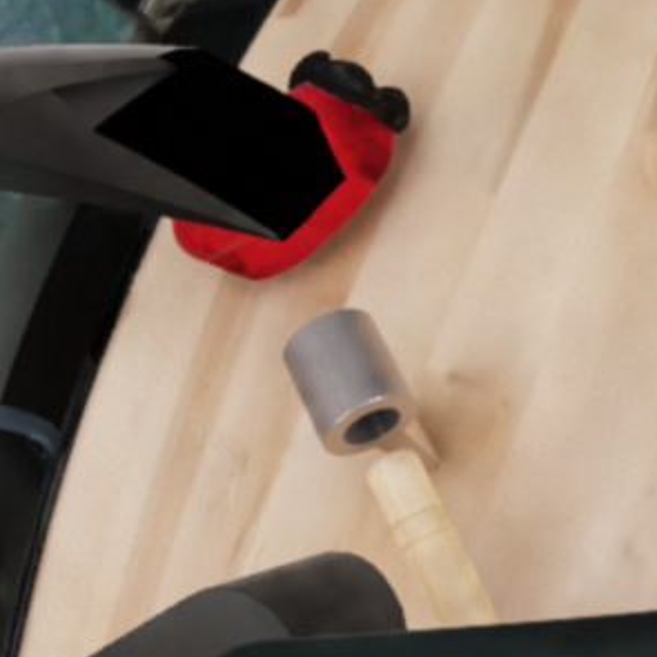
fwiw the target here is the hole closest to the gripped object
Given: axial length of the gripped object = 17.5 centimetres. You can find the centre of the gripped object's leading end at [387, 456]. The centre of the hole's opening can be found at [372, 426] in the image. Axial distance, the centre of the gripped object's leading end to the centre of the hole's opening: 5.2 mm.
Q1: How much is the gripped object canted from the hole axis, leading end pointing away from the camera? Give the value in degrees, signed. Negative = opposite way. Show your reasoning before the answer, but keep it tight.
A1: If it were straight, the gripped object would be seen about 68° from end-on
It's seen about 80° from end-on
Its tail end leans 80 - 68 = 12° away from the camera, so its leading end points towards the camera
Answer: -12
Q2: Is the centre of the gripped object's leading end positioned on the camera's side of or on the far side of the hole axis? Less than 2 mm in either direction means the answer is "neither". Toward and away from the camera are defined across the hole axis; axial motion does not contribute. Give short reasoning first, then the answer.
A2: Leading end at [387, 456], hole at [372, 426]
Gap along the axis ≈ 5.2 mm
Pushed straight in, it lands at [379, 442]
Its miss has a component of 17.4 px away from the camera
Scale that way ≈ 1.36 px/mm
Offset = 17.4 / 1.36 = 12.8 mm
Answer: Far side
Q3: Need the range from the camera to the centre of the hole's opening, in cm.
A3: 19.6 cm
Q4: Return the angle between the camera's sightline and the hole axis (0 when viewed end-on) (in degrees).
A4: 66
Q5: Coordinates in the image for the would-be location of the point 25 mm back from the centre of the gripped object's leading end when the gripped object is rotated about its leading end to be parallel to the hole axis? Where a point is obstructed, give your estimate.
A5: [423, 528]
